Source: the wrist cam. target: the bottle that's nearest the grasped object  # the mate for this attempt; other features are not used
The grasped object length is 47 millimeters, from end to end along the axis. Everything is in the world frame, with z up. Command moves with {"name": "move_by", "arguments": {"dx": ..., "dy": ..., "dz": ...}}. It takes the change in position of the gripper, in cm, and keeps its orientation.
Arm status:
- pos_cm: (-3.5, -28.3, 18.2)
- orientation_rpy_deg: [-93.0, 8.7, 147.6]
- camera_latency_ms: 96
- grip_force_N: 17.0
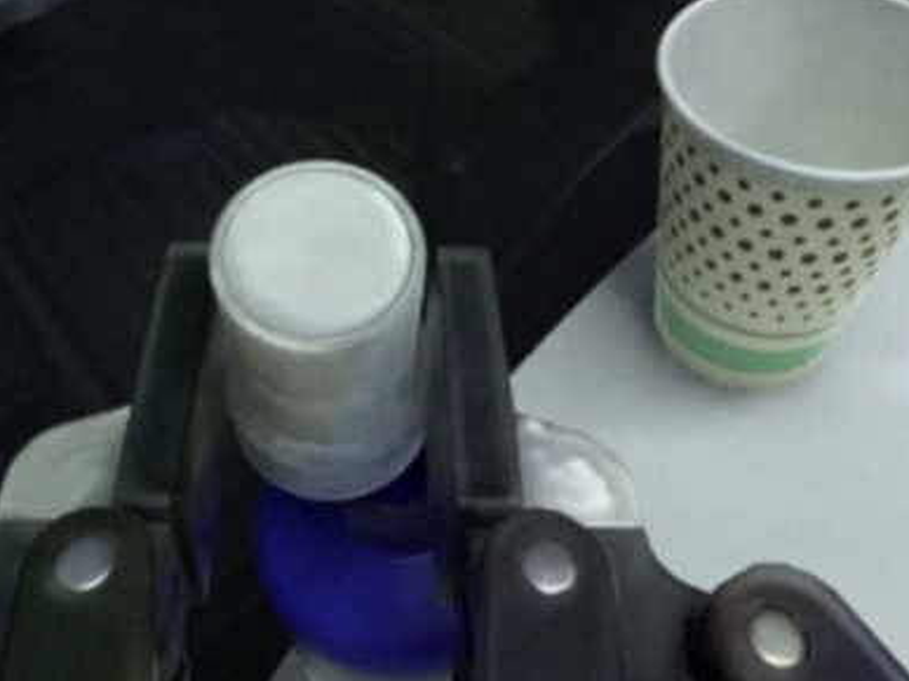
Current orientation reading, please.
[-93.0, 8.7, 147.6]
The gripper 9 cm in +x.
{"name": "move_by", "arguments": {"dx": 9.0, "dy": 0.0, "dz": 0.0}}
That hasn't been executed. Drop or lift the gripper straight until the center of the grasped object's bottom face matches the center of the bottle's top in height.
{"name": "move_by", "arguments": {"dx": 0.0, "dy": 0.0, "dz": -0.7}}
